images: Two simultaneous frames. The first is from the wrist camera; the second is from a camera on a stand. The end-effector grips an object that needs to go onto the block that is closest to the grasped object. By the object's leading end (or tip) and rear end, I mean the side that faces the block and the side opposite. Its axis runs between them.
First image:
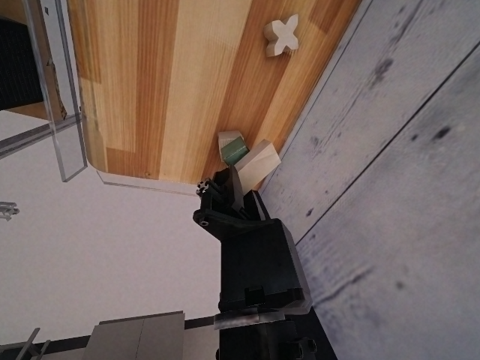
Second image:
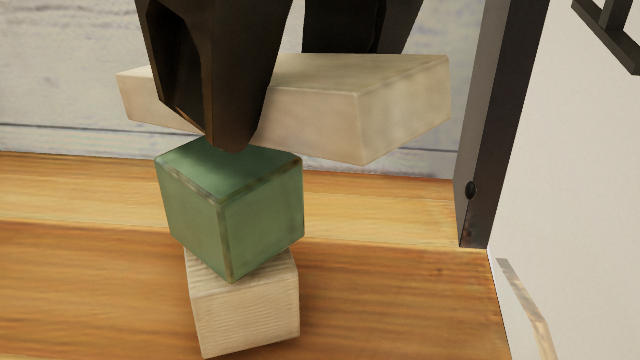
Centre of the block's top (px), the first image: [240, 161]
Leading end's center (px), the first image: [238, 175]
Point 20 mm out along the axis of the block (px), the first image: [245, 171]
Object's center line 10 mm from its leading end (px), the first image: [243, 180]
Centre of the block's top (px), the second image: [227, 156]
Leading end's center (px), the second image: [264, 119]
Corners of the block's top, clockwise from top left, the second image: [149, 156], [235, 118], [306, 156], [218, 205]
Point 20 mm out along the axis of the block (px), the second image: [219, 89]
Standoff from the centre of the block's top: 0.0126 m
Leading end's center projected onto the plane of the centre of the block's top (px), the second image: [267, 161]
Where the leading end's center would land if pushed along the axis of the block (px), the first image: [236, 169]
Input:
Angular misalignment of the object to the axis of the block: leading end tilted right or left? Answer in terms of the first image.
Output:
Left
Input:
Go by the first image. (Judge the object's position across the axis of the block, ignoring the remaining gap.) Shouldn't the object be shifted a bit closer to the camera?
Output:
Yes
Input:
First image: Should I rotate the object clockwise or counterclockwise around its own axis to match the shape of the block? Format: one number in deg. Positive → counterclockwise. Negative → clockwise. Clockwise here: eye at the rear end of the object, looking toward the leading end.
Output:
-1.1
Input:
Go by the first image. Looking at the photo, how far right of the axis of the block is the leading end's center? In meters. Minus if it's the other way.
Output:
-0.0079
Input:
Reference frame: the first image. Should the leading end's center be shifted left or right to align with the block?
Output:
Right
